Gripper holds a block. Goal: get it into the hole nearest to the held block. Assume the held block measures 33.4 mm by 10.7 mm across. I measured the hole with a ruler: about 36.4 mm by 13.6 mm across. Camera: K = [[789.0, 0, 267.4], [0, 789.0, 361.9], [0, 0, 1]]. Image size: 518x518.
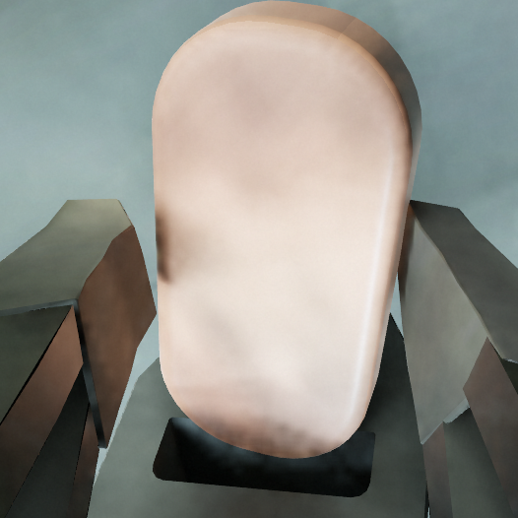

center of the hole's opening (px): (262, 455)
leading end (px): (262, 436)
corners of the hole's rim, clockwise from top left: (169, 416), (376, 432), (368, 499), (147, 478)
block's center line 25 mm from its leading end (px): (271, 313)
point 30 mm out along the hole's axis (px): (239, 321)
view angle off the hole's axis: 39 degrees
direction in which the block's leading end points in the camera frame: [-0.06, 0.79, 0.61]
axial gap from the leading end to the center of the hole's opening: 1.6 mm
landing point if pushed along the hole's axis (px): (263, 442)
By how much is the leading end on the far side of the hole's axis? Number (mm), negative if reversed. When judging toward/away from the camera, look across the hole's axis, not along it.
2.6
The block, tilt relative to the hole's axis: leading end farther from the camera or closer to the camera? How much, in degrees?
6 degrees closer
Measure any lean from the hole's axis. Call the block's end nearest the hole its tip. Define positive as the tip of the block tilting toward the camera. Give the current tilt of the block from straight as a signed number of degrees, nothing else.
6
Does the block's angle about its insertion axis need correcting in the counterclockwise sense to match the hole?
Yes.
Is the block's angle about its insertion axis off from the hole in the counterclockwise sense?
No.
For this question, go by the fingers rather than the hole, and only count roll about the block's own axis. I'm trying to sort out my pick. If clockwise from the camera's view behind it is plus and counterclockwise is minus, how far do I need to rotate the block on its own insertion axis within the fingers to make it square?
-16°
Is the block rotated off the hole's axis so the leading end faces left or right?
left
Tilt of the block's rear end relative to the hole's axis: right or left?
right
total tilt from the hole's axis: 11 degrees
